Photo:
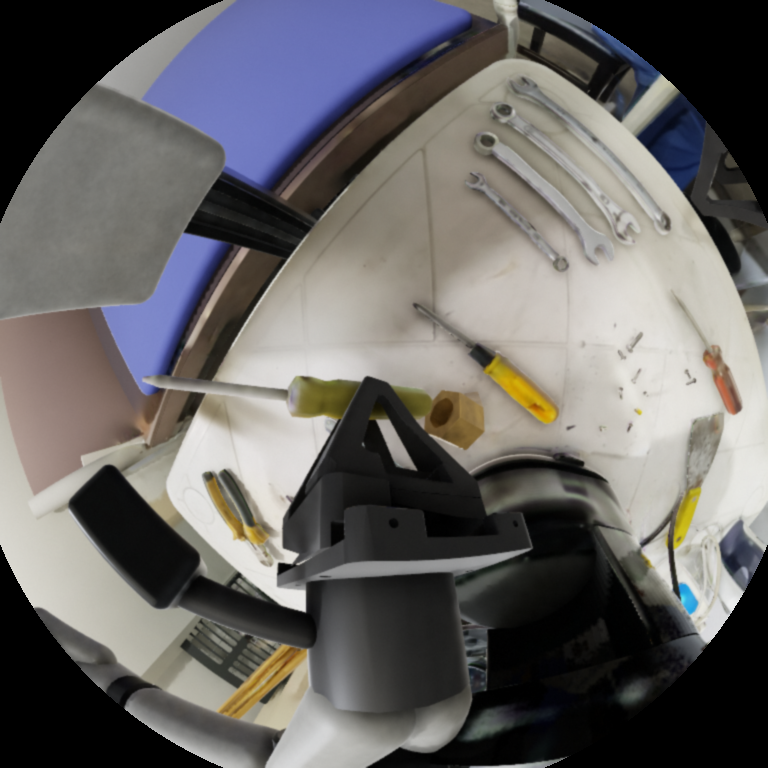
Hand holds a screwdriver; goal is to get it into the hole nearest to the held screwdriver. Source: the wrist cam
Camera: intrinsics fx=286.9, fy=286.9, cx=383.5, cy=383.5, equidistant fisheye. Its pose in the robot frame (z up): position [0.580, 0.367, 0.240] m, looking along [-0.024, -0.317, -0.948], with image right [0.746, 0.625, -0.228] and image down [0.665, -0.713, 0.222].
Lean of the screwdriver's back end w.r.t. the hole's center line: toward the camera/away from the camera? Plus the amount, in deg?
toward, 10°
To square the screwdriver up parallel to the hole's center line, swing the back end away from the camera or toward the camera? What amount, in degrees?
away, 10°
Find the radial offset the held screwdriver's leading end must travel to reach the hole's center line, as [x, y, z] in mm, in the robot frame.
[0.0, 0.0, 0.1]
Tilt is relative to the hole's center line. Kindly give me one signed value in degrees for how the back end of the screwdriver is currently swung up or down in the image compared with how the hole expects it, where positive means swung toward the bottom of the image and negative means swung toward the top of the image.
+18°
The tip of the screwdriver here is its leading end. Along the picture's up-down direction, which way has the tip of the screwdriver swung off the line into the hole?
Upward
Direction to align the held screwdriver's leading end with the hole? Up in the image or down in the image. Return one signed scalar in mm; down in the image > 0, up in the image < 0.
0.0
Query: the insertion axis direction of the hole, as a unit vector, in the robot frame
[0.86, 0.04, -0.51]
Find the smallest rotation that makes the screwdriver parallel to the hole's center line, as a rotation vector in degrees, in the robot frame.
[-6, -16, -12]
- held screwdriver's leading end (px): (426, 404)
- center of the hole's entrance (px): (441, 412)
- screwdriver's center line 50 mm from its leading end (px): (358, 399)
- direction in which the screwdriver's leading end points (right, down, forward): [0.82, 0.09, 0.56]
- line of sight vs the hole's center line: 51°
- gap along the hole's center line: 14.3 mm
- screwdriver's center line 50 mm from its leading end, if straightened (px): (363, 369)
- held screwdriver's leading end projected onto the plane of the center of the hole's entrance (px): (441, 412)
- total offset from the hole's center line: 0.1 mm
